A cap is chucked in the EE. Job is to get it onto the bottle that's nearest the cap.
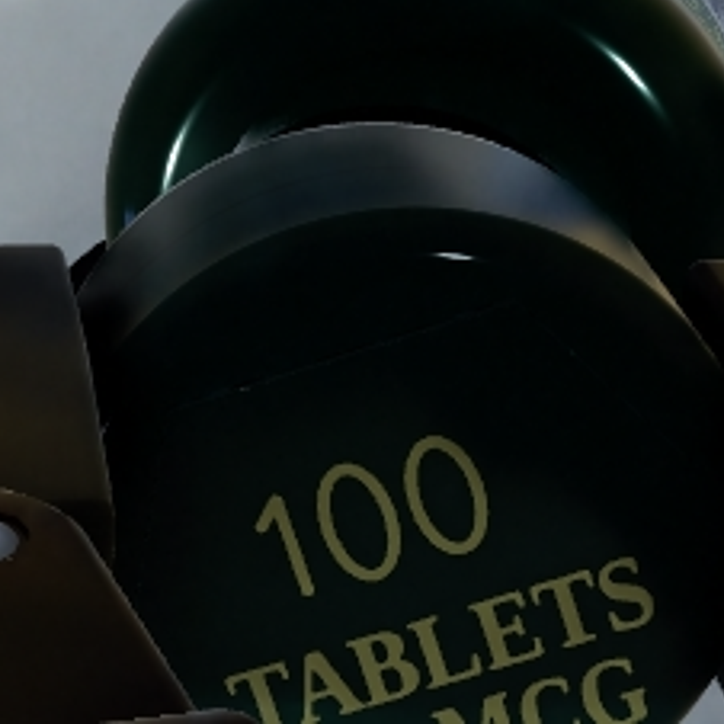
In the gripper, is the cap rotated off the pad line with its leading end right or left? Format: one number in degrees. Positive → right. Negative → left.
+1

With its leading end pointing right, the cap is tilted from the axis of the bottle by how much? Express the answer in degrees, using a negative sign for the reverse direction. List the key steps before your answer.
Leading end at (360, 419)
10 mm back along its center line: (386, 492)
If it were straight, that would be at (343, 475)
The difference has a component of 46.3 px right
At about 17.55 px/mm, that's 46.3 / 17.55 = 2.6 mm
Its tail end leans asin(2.6 / 10) = 15° that way, so its leading end points left
Final answer: -15

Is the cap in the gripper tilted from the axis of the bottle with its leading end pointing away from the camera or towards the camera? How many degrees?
towards, 2°

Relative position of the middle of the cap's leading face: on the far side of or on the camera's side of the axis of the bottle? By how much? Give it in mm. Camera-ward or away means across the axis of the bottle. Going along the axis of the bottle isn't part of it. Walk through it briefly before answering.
Leading end at (360, 419), bottle at (393, 323)
Gap along the axis ≈ 20.0 mm
Pushed straight on, it lands at (390, 324)
Its miss has a component of 2.2 px away from the camera
Scale that way ≈ 13.82 px/mm
Offset = 2.2 / 13.82 = 0.2 mm
Final answer: far side, 0.2 mm

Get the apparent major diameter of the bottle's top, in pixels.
462 px

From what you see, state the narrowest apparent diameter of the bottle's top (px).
427 px

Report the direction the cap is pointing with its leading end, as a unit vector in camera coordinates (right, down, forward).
[0.04, -0.29, 0.96]

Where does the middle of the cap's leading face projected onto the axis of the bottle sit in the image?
(363, 418)
